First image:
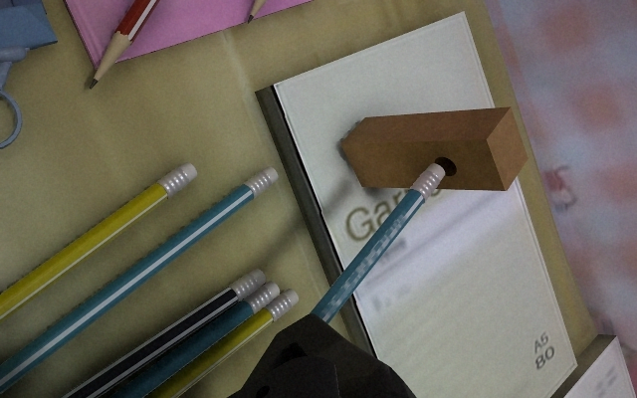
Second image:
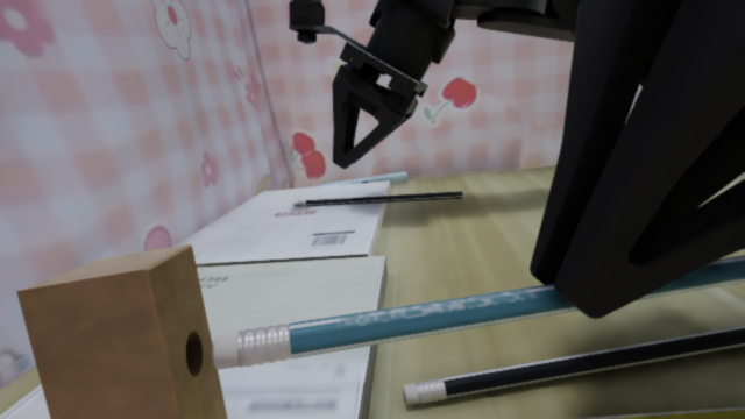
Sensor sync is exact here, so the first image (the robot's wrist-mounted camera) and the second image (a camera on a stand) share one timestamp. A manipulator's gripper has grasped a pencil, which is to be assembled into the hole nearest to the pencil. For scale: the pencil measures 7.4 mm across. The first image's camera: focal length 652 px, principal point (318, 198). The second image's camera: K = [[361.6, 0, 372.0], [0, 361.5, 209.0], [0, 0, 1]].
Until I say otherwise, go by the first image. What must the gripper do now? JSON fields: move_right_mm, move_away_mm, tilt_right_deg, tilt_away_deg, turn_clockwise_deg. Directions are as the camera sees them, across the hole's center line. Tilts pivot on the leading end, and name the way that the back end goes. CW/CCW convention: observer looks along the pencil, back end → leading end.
{"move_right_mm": 1.5, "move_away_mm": 1.5, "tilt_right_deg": 1, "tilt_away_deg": -5, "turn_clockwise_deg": 0}
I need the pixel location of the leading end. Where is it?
(438, 169)
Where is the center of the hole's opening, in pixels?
(445, 166)
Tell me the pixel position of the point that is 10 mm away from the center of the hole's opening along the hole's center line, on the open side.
(432, 183)
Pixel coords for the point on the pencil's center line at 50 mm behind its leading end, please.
(360, 266)
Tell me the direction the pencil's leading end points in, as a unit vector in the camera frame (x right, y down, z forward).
[0.59, -0.66, 0.46]
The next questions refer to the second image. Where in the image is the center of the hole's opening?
(194, 353)
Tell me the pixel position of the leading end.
(214, 353)
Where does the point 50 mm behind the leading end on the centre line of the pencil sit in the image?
(444, 316)
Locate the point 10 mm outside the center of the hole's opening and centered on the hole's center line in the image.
(244, 343)
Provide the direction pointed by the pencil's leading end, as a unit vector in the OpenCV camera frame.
[-0.98, 0.09, -0.20]
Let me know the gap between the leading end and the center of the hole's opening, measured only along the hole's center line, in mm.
4.6 mm
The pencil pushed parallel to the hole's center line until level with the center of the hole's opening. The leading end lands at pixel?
(191, 357)
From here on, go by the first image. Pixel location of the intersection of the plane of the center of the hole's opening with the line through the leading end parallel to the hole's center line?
(443, 161)
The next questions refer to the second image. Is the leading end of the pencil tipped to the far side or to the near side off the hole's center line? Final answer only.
Near side
